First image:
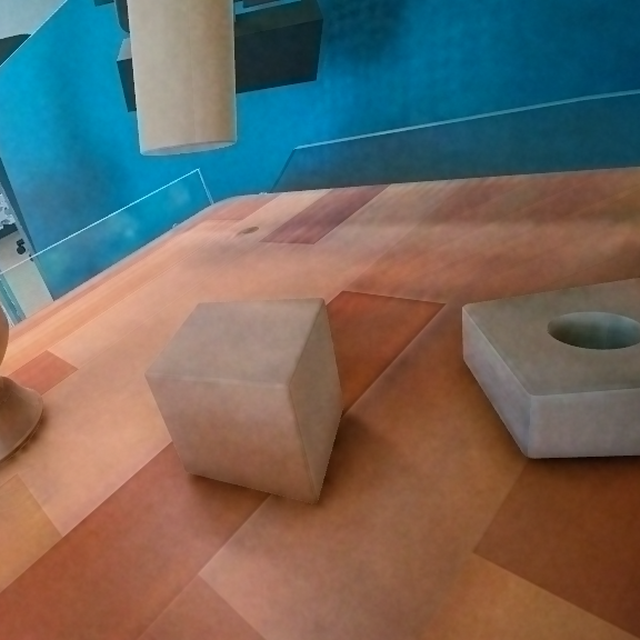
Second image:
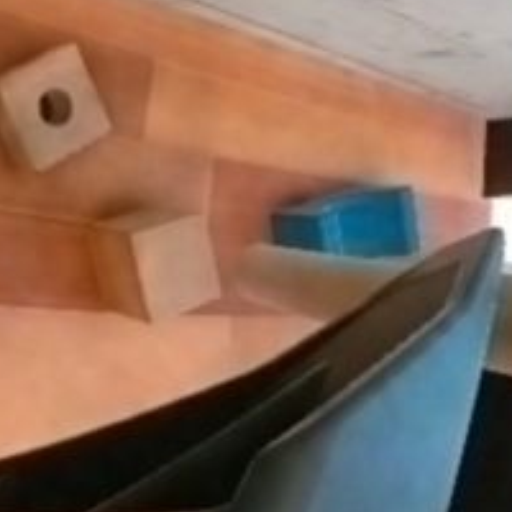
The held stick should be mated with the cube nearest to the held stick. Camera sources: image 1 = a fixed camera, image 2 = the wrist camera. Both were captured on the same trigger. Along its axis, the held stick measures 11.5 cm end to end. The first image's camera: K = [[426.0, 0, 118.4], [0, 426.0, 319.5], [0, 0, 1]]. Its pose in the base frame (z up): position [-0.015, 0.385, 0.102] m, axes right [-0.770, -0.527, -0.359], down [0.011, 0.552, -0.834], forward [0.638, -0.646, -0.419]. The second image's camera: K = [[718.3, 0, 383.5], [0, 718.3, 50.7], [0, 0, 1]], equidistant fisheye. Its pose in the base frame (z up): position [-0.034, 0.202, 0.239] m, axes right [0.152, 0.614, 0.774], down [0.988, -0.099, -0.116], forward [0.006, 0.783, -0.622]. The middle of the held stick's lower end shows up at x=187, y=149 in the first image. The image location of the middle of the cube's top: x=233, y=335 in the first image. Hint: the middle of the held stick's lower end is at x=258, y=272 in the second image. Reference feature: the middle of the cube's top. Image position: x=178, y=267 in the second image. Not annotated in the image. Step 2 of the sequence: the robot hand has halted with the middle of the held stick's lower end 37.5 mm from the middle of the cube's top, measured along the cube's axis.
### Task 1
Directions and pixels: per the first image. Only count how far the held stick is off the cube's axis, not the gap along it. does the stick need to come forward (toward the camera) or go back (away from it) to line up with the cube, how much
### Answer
back, 2.0 mm

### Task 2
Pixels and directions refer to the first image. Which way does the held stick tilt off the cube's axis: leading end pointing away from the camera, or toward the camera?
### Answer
toward

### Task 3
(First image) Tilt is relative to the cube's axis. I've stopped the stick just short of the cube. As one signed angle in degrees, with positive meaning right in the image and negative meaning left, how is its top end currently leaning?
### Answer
14°

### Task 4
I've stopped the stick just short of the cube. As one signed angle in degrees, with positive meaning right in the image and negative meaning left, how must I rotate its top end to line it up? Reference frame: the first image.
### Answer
-14°

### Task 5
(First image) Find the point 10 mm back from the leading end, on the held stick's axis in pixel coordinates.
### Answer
x=184, y=81

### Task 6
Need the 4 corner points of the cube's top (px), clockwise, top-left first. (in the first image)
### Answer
x=197, y=301, x=325, y=296, x=287, y=386, x=141, y=374

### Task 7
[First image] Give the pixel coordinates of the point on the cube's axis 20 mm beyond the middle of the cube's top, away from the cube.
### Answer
x=206, y=246

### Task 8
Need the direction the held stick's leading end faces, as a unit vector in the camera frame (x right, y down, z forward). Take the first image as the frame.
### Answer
[0.10, 0.95, 0.29]

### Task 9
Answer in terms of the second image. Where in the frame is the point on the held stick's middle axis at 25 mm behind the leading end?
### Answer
x=299, y=280

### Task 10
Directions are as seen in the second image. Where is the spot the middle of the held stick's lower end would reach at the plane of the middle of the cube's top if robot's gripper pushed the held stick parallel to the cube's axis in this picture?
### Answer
x=179, y=258

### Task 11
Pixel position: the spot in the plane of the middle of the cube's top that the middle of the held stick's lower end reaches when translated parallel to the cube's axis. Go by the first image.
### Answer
x=242, y=338

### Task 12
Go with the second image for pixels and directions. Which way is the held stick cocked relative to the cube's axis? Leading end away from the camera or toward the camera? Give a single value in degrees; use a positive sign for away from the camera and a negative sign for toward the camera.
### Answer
+18
